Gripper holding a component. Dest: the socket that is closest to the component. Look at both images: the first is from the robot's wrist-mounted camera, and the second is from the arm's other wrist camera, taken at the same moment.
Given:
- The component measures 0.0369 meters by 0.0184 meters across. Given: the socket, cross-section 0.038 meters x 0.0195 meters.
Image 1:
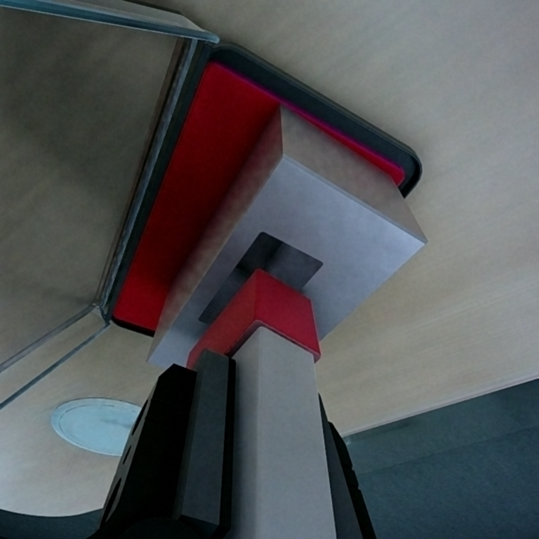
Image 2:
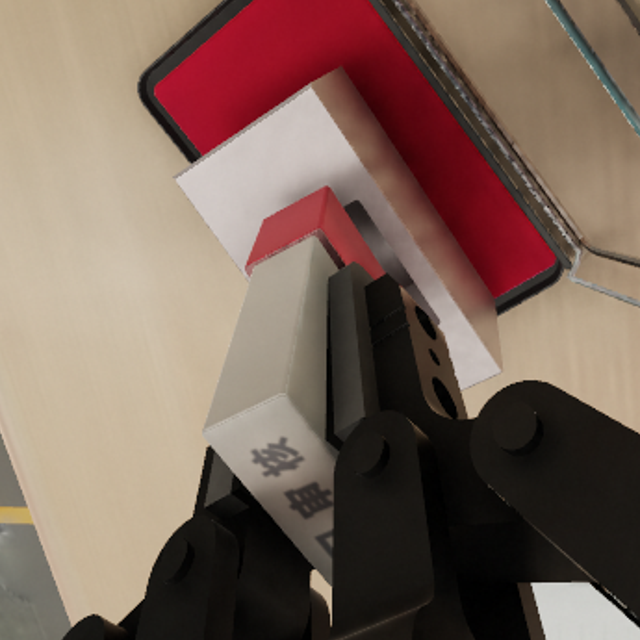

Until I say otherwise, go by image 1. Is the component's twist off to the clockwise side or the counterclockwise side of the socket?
clockwise
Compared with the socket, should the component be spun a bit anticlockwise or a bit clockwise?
anticlockwise
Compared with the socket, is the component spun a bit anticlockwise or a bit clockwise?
clockwise
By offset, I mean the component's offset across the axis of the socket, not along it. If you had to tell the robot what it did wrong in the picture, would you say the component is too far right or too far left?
I'd say it's too far left.
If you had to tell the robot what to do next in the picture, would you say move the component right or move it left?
I'd say move it right.
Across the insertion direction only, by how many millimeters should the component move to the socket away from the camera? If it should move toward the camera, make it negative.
-9 mm
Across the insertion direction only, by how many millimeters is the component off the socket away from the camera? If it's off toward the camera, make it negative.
+9 mm
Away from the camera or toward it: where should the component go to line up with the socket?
Toward it
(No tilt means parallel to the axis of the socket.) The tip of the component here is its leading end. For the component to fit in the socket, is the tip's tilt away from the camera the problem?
Yes
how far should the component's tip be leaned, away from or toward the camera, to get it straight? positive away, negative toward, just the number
-9°
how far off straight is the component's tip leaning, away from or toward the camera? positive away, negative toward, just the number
+9°
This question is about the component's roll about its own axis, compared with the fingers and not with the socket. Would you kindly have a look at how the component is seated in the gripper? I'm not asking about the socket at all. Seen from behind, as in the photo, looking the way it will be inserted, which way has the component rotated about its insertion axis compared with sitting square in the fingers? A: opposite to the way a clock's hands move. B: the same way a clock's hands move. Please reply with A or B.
B
